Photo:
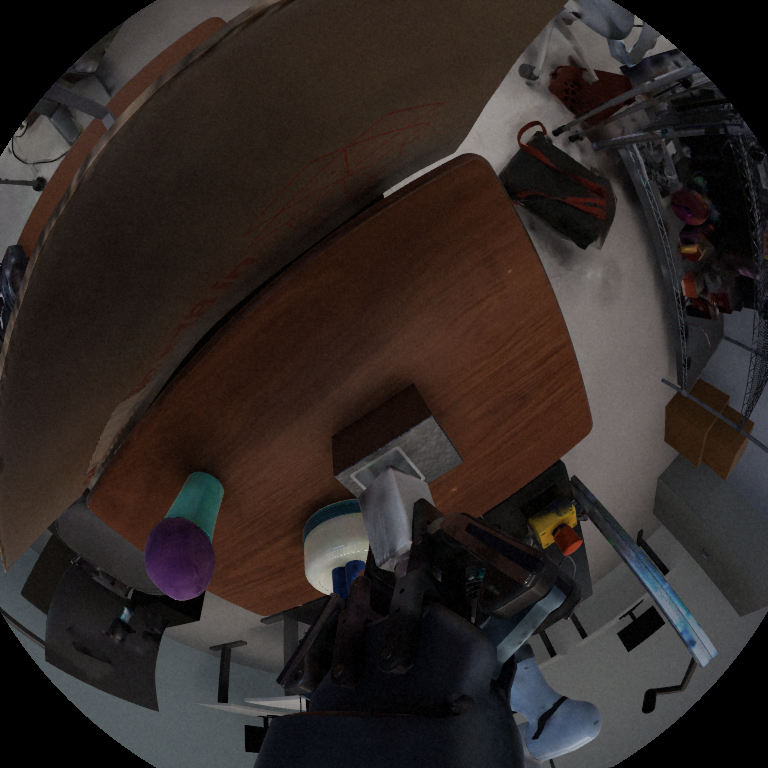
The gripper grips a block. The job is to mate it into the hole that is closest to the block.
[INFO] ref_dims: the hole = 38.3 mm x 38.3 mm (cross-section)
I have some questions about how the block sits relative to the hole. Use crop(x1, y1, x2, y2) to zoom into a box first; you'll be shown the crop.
crop(270, 410, 490, 630)
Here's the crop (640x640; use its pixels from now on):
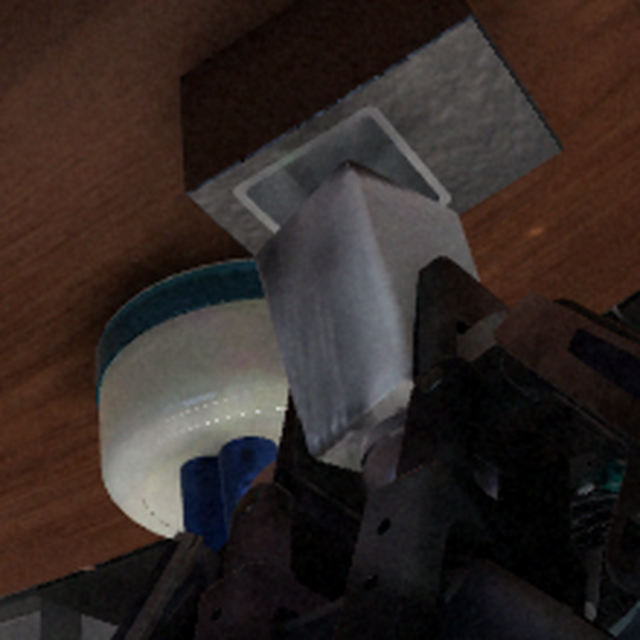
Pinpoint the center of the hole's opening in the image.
(345, 196)
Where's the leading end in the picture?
(356, 234)
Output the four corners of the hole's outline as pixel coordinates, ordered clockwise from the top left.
(241, 191), (369, 113), (442, 199), (324, 268)
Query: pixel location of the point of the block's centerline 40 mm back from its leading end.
(396, 368)
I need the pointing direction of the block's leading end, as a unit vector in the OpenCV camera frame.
[-0.17, -0.40, 0.90]
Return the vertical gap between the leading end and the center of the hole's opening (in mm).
26 mm
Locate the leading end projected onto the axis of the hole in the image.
(365, 266)
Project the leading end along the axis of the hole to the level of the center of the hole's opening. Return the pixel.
(337, 164)
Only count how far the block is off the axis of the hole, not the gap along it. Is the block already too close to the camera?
Yes
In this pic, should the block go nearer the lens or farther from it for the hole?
Farther
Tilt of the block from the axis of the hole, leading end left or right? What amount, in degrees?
0°
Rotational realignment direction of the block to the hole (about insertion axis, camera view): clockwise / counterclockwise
clockwise
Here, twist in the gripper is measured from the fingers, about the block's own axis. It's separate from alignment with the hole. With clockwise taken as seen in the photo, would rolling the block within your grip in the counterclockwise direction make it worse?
Yes
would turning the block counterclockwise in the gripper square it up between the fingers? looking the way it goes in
no
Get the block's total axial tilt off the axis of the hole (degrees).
1°
